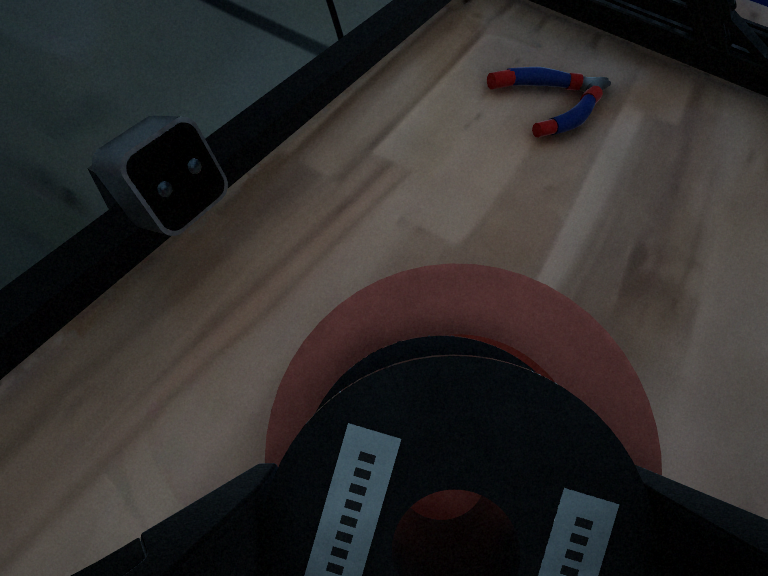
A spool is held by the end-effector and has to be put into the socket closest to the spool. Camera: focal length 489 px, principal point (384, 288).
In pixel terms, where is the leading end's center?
(440, 474)
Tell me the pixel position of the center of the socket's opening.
(459, 457)
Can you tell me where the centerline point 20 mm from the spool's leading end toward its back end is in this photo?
(447, 511)
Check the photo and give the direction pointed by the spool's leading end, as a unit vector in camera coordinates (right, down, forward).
[0.04, -0.01, 1.00]
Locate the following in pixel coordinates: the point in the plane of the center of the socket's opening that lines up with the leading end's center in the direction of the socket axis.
(436, 458)
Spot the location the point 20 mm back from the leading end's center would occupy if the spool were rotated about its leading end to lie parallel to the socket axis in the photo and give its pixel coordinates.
(446, 497)
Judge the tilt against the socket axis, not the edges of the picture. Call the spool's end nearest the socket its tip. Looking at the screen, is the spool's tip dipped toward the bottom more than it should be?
No
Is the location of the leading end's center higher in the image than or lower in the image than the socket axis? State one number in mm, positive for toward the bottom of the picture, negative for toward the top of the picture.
0
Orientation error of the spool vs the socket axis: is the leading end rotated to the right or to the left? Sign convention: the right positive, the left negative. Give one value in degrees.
-1
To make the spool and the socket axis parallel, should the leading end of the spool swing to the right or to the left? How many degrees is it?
Right, 1°
